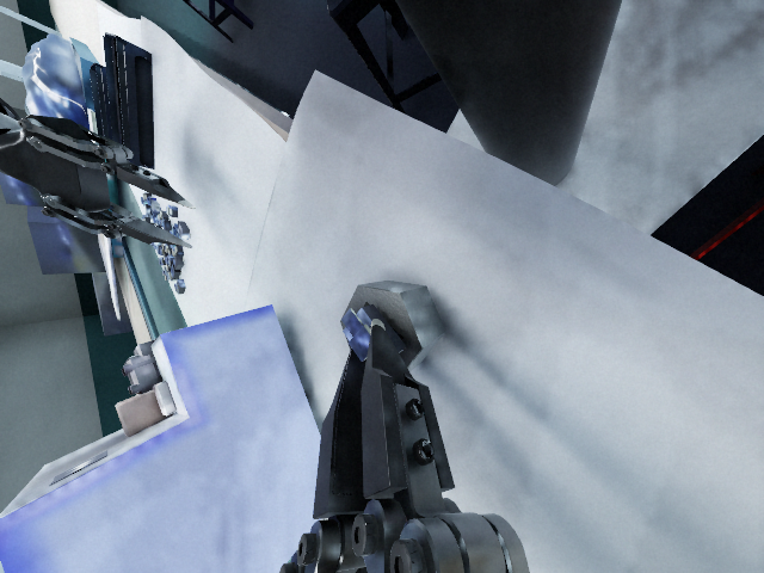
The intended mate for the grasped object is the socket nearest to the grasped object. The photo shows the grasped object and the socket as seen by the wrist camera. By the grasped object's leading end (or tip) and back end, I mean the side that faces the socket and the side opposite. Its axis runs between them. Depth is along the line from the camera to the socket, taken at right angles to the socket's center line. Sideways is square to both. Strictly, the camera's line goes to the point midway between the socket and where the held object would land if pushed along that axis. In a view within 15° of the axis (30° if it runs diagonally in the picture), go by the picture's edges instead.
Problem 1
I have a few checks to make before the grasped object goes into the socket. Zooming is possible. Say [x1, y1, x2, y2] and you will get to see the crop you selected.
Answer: [340, 280, 460, 400]
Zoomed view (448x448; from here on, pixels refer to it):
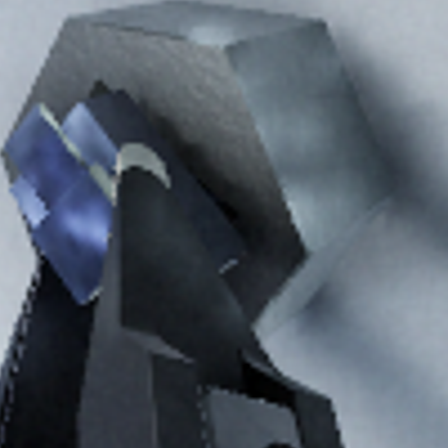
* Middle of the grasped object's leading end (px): [143, 207]
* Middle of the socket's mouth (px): [132, 196]
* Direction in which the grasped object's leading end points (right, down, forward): [0.57, -0.12, 0.81]
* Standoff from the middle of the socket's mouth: 1.2 mm
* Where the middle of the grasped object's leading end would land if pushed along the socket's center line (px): [149, 204]
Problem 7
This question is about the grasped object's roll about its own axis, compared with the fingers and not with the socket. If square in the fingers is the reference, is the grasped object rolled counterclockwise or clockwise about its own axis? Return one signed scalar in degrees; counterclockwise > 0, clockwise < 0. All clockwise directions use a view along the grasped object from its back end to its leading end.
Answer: 0.0
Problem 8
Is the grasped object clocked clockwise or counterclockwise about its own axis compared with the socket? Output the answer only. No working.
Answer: Clockwise
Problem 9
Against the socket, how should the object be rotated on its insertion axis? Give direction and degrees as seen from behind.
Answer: Anticlockwise 9.4°
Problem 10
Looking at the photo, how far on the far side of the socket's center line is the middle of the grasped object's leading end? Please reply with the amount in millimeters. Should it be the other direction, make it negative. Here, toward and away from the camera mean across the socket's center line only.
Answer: -2.2
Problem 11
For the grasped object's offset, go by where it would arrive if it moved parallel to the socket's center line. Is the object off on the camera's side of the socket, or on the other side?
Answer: the camera's side
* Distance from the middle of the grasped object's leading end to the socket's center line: 2.9 mm
